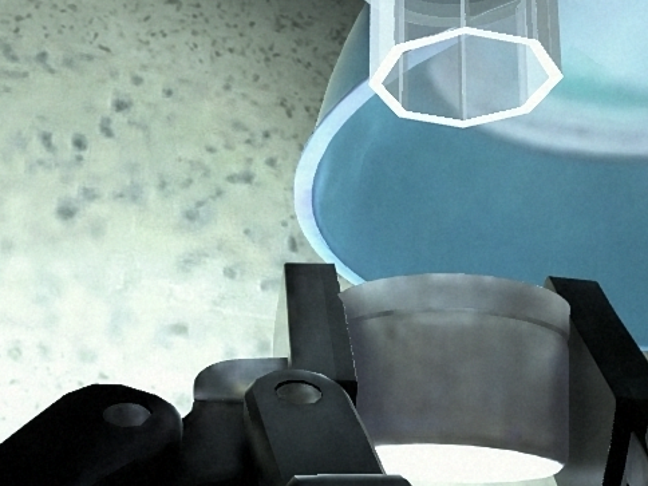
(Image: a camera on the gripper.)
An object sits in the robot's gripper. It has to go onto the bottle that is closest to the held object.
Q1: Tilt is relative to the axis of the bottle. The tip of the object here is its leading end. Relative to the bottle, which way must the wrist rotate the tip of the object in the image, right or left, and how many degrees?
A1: Left, 2 degrees
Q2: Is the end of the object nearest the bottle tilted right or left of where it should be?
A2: right
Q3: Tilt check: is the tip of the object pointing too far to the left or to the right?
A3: right
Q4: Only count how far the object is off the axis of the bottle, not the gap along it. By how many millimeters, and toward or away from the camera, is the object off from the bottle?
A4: 5.6 mm away from the camera.
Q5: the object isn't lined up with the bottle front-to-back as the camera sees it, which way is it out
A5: back, away from the camera
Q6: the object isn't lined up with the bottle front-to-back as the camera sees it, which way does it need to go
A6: forward, toward the camera
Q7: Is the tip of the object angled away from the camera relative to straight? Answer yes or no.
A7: no
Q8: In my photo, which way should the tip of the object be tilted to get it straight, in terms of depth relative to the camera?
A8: Away from the camera
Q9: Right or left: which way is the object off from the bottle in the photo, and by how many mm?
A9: Left, 2.8 mm
